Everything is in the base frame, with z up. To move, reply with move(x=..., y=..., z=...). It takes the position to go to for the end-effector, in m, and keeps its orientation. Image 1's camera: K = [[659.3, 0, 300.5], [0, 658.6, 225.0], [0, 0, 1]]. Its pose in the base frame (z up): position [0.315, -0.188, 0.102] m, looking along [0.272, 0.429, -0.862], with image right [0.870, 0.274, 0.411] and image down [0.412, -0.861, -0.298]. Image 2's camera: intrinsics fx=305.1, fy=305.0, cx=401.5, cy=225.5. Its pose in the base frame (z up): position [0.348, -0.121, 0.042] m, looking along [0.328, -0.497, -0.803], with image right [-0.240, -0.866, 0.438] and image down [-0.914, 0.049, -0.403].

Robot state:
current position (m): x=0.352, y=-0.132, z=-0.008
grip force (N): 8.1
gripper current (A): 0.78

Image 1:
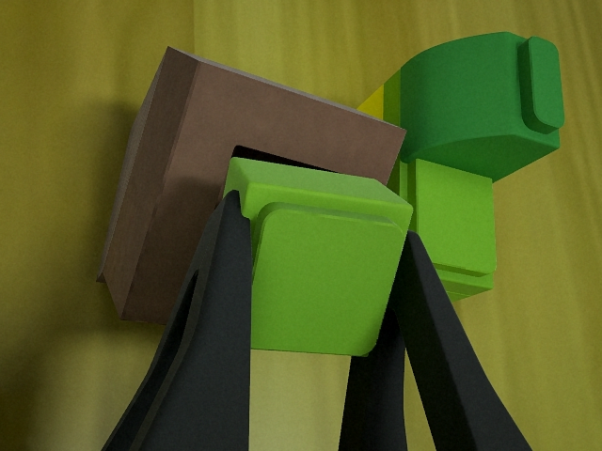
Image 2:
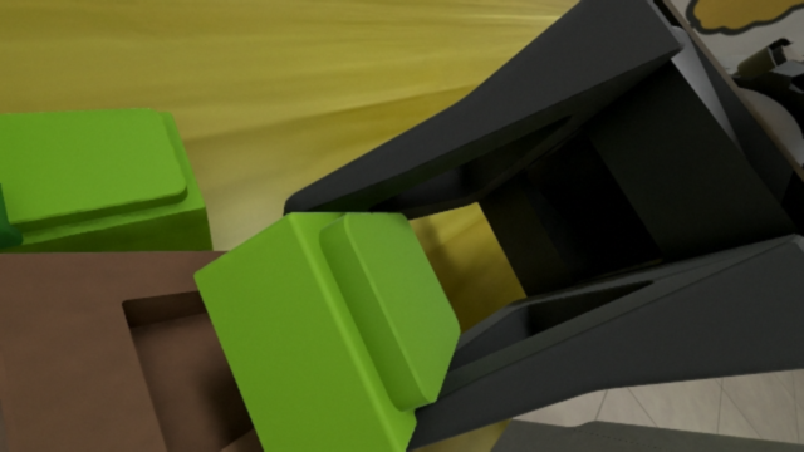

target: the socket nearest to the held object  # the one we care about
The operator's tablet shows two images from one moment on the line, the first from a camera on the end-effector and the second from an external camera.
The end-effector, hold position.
move(x=0.352, y=-0.132, z=-0.008)
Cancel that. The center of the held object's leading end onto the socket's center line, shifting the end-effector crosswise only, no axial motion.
move(x=0.359, y=-0.132, z=-0.011)
